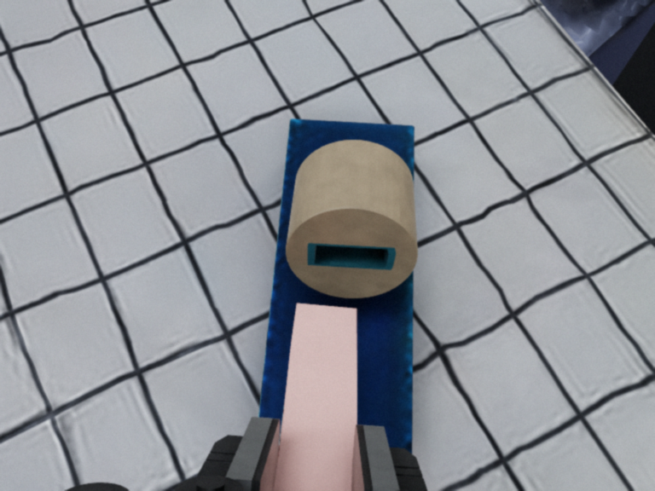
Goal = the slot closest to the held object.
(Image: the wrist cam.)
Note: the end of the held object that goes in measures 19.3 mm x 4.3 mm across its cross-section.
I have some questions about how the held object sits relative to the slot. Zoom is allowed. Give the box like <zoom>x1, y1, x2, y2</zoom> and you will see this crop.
<zoom>150, 121, 520, 491</zoom>
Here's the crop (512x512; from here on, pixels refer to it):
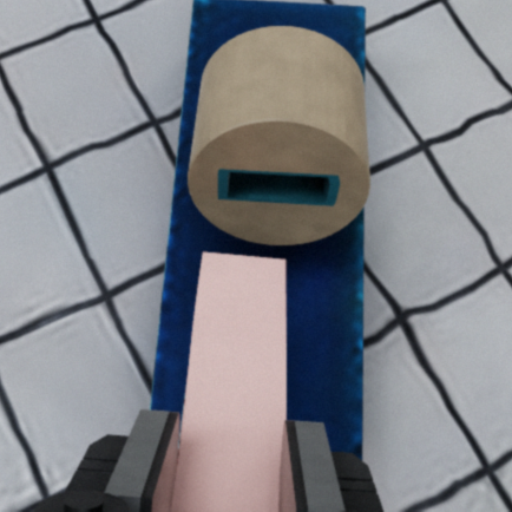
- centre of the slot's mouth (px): (278, 187)
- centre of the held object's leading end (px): (244, 260)
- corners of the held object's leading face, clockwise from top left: (202, 251), (286, 257), (285, 268), (202, 262)
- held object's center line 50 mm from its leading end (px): (229, 462)
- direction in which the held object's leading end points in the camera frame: [0.05, -0.66, 0.75]
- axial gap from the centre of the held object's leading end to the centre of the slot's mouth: 18.1 mm
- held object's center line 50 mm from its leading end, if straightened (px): (229, 471)
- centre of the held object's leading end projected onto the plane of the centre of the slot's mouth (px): (248, 201)
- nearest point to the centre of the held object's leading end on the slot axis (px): (275, 247)

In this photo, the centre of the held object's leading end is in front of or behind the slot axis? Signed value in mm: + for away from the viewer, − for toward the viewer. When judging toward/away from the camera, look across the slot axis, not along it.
5.3

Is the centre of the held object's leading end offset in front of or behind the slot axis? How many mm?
behind, 5.3 mm

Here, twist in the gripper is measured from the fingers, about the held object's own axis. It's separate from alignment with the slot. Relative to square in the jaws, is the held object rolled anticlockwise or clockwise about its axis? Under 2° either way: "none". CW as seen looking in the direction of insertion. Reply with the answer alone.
none

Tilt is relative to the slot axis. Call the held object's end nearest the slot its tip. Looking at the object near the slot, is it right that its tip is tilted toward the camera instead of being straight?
No

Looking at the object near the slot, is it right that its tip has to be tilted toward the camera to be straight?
Yes
